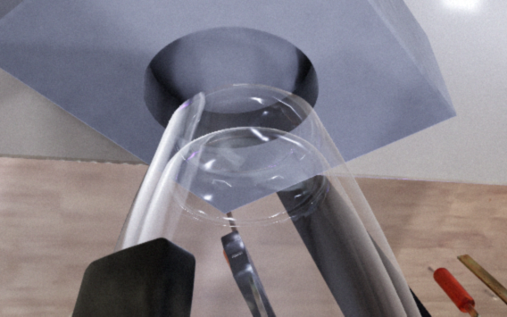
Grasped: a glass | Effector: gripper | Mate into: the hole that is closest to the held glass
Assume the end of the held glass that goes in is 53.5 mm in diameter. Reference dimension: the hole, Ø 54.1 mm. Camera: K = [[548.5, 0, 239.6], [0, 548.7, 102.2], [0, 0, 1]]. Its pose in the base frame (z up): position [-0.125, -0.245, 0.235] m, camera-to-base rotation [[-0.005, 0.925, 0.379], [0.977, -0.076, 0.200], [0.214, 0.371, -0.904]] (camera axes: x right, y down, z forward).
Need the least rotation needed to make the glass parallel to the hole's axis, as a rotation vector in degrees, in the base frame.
[2, 3, 0]
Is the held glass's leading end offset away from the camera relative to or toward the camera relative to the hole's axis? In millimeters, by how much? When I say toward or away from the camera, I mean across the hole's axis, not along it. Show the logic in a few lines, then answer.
Leading end at (241, 135), hole at (230, 94)
Gap along the axis ≈ 12.9 mm
Pushed straight in, it lands at (241, 103)
Its miss has a component of 9.5 px away from the camera
Scale that way ≈ 2.17 px/mm
Offset = 9.5 / 2.17 = 4.4 mm
Final answer: 4.4 mm away
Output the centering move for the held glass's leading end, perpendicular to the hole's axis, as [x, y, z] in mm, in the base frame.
[-3.9, -3.5, 1.2]
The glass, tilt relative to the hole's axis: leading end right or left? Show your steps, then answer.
Leading end at (241, 135)
50 mm back along its center line: (253, 295)
If it were straight, that would be at (245, 300)
The difference has a component of 7.5 px right
At about 4.24 px/mm, that's 7.5 / 4.24 = 1.8 mm
Its tail end leans asin(1.8 / 50) = 2° that way, so its leading end points left
Final answer: Left
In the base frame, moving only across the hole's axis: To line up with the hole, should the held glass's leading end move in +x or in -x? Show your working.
Move right ≈ -3.1 mm, along [-0.02, 0.98, 0.20]
Move away from the camera ≈ -4.4 mm, along [0.90, 0.10, -0.42]
x: -3.1 × -0.02 + -4.4 × 0.9 = -3.9 mm
Final answer: -x
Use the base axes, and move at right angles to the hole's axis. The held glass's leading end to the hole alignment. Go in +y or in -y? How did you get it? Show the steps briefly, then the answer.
Move right ≈ -3.1 mm, along [-0.02, 0.98, 0.20]
Move away from the camera ≈ -4.4 mm, along [0.90, 0.10, -0.42]
y: -3.1 × 0.98 + -4.4 × 0.1 = -3.5 mm
Final answer: -y
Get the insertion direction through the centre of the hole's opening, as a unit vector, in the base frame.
[-0.43, 0.17, -0.89]
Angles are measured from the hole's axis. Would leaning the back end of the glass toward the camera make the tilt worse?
Yes
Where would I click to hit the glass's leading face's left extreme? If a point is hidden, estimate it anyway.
(164, 139)
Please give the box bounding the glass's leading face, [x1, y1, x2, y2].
[166, 80, 316, 182]
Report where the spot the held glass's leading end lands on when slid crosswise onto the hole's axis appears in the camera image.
(230, 126)
